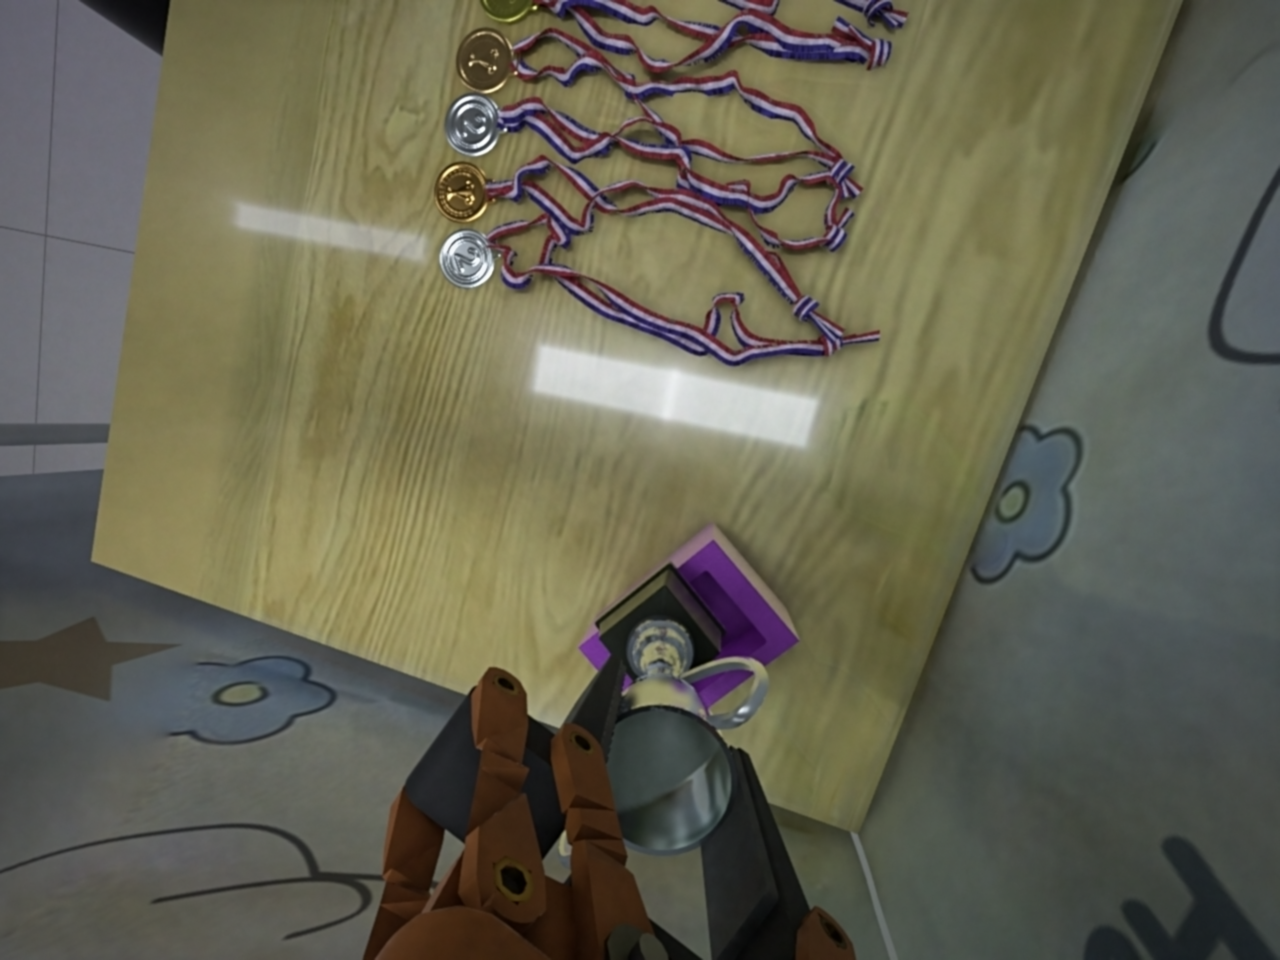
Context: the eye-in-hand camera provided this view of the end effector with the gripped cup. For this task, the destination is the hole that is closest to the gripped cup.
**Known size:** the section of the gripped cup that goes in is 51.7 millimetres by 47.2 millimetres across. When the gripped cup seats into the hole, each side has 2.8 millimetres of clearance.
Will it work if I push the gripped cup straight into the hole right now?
No. Tilt the gripped cup's rear end 3 degrees to the left and 5 degrees away from the viewer, pivoting on its leading end. Shift the gripped cup 21 mm to the right and 10 mm away from the viewer. Then slide it straight in.
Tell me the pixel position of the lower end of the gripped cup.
[660, 623]
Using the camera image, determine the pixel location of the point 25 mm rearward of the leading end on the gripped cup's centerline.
[659, 639]
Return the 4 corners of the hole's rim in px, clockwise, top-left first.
[629, 630], [706, 569], [768, 641], [688, 700]
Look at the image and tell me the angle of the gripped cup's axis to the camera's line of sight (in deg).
17
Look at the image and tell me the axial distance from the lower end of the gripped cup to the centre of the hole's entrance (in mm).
17
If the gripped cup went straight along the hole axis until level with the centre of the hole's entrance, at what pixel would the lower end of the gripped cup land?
[662, 612]
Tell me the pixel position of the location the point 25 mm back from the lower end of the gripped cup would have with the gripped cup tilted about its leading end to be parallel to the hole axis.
[655, 643]
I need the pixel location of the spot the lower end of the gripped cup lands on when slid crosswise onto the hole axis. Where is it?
[696, 648]
